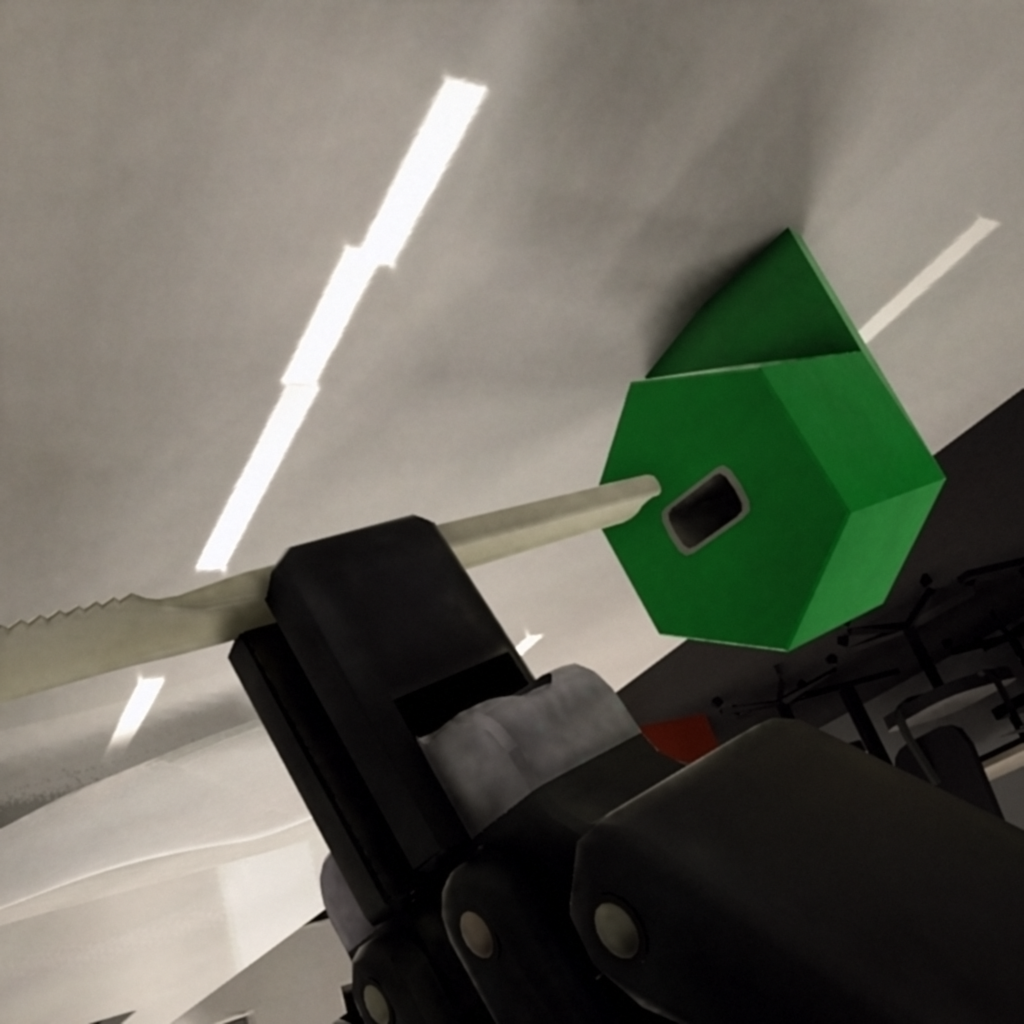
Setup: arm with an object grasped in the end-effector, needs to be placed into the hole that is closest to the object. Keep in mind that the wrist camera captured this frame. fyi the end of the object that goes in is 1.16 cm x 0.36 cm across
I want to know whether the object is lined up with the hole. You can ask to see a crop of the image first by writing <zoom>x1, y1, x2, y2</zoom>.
<zoom>410, 280, 790, 660</zoom>
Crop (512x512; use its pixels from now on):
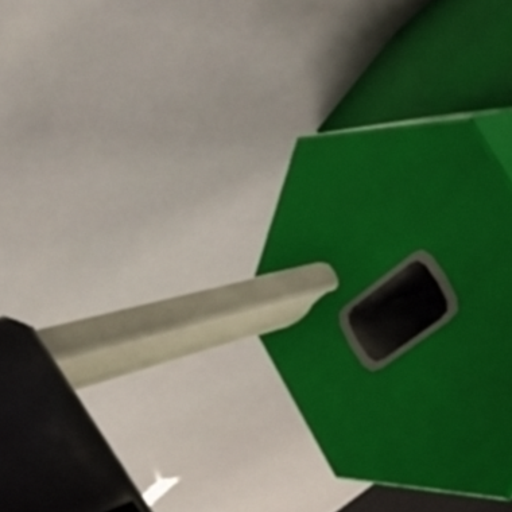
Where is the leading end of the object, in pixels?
(316, 291)
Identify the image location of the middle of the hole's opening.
(396, 312)
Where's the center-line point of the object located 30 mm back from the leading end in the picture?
(141, 339)
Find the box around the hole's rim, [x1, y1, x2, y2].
[348, 261, 447, 360]
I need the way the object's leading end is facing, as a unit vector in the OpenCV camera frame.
[0.71, -0.18, 0.68]
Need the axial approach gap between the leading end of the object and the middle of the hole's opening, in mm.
18.2 mm
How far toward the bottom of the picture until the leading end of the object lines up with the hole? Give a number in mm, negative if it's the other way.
5.4
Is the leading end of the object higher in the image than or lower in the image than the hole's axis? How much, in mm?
higher, 5.4 mm
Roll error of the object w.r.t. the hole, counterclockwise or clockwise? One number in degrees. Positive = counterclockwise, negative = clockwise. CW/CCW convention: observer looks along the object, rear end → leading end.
2
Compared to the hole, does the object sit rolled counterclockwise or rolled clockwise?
counterclockwise
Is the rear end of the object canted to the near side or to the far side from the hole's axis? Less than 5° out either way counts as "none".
none
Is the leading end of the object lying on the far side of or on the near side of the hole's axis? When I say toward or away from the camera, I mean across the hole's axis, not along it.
near side
